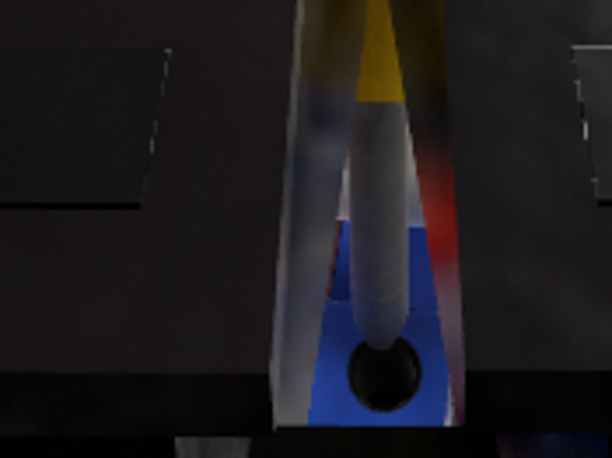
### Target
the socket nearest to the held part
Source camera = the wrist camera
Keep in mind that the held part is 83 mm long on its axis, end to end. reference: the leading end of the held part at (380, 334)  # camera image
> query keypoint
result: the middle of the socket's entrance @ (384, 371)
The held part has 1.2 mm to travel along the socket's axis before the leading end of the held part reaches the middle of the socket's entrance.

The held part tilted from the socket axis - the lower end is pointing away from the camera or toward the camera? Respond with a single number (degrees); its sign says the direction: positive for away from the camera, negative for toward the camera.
2
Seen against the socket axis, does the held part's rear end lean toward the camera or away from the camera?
toward
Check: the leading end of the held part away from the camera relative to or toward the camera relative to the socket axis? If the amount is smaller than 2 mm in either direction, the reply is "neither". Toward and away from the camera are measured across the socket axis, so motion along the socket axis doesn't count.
away
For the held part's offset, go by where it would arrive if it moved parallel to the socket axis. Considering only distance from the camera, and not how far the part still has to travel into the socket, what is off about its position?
It is too far from the camera
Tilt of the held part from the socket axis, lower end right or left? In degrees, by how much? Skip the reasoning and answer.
3° left
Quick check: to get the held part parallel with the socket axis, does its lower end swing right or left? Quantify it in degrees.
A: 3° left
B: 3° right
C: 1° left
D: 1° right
B
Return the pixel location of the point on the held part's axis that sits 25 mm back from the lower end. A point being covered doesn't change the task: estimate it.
(378, 203)
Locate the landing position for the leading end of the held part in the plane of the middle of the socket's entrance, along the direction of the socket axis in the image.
(380, 340)
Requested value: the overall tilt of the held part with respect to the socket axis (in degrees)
4
